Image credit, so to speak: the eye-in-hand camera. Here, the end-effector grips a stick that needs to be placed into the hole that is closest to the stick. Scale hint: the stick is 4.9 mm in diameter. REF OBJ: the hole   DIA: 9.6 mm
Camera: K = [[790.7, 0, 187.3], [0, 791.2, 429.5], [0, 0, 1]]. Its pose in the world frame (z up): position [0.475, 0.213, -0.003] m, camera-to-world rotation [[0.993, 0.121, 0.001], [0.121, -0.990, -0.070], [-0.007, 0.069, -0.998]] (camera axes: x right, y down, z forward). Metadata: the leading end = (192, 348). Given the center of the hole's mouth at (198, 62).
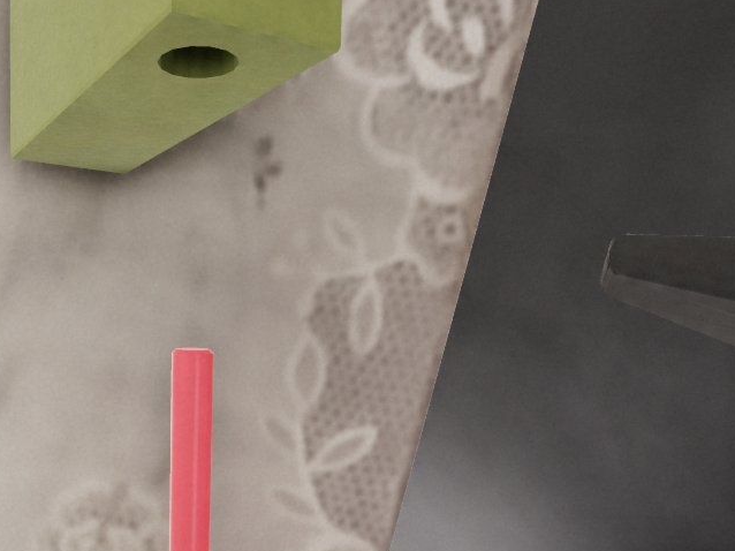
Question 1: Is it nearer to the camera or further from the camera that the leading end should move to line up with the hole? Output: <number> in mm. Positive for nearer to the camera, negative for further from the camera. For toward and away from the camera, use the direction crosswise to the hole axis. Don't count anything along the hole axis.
-3.4
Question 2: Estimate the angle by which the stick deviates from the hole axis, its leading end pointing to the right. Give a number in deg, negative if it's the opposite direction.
0
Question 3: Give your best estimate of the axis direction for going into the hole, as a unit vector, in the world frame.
[-0.11, 0.99, 0.00]
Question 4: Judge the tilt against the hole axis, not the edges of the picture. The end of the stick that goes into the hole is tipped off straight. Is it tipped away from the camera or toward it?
toward
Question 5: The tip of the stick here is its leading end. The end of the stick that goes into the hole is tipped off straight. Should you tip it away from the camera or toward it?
away
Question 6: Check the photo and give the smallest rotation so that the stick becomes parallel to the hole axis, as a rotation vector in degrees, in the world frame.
[-6, -1, 0]
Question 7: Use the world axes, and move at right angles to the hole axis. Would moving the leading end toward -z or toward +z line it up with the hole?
-z
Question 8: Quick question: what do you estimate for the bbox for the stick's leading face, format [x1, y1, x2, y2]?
[171, 347, 213, 350]
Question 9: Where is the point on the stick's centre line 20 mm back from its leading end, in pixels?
(190, 515)
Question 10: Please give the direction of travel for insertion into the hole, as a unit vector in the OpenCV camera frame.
[0.01, -1.00, -0.07]
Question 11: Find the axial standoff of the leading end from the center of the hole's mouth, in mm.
33.6 mm
